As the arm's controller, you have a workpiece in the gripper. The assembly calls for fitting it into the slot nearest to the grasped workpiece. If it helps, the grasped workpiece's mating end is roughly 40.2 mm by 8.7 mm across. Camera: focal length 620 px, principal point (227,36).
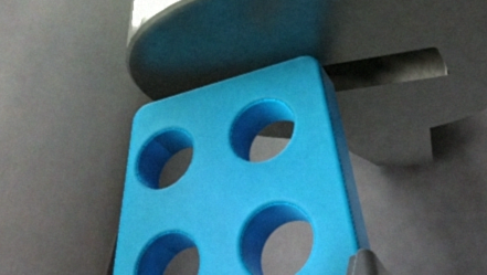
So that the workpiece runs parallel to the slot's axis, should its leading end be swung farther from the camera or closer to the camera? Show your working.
If it were straight, the workpiece would be seen about 68° from end-on
It's seen about 55° from end-on
Its tail end leans 68 - 55 = 13° closer to the camera, so its leading end points farther from the camera
Final answer: closer

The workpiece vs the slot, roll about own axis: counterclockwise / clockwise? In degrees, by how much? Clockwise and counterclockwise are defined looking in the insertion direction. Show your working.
Across its leading end, its midline runs from (146,116) to (318,61)
Matched to the slot, that would run from (147,117) to (317,60)
So it's rolled about 1° clockwise
Final answer: 1 deg clockwise

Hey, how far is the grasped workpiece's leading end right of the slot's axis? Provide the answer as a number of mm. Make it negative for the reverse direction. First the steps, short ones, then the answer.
Leading end at (228,90), slot at (325,80)
Gap along the axis ≈ 2.9 mm
Pushed straight in, it lands at (229,76)
Its miss has a component of 96.5 px left
Scale that way ≈ 5.11 px/mm
Offset = 96.5 / 5.11 = 18.9 mm
Final answer: -18.9
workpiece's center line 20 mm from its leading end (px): (233,185)
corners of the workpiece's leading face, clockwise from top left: (135,106), (310,48), (326,73), (157,126)
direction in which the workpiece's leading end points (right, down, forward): [-0.05, -0.77, 0.64]
